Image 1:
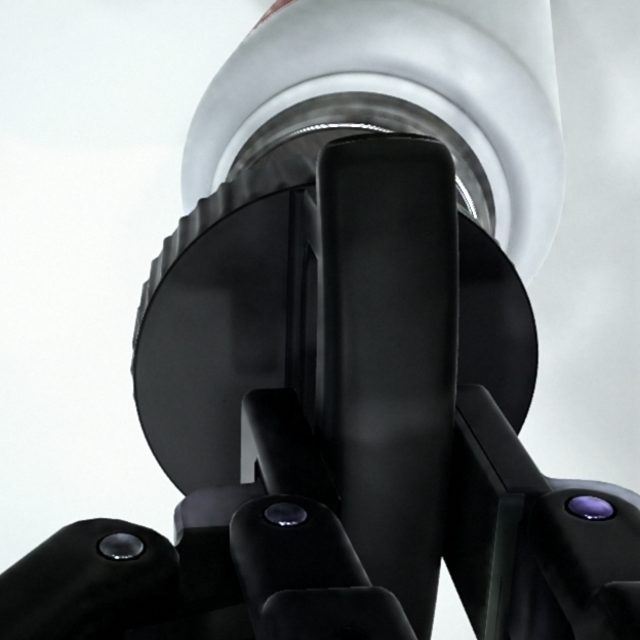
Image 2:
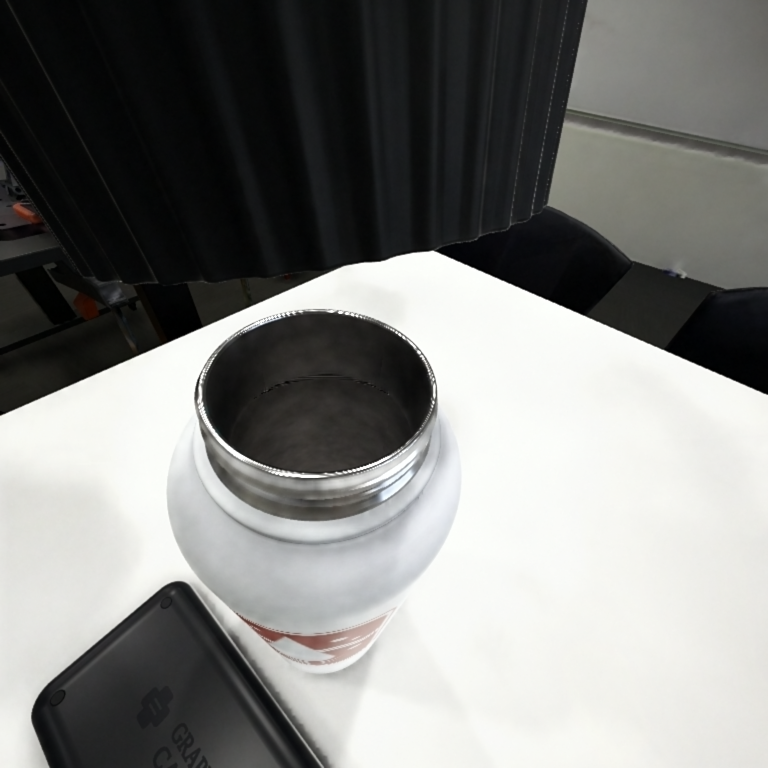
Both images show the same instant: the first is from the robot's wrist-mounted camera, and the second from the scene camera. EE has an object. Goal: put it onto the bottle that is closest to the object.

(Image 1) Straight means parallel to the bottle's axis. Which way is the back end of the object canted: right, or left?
It's canted right.
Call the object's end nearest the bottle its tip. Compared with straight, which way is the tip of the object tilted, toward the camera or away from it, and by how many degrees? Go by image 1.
Away from the camera, 10°
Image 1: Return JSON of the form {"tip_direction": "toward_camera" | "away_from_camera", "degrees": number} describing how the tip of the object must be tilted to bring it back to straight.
{"tip_direction": "toward_camera", "degrees": 10}
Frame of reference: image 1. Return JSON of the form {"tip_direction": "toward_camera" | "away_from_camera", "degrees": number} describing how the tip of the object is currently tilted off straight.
{"tip_direction": "away_from_camera", "degrees": 10}
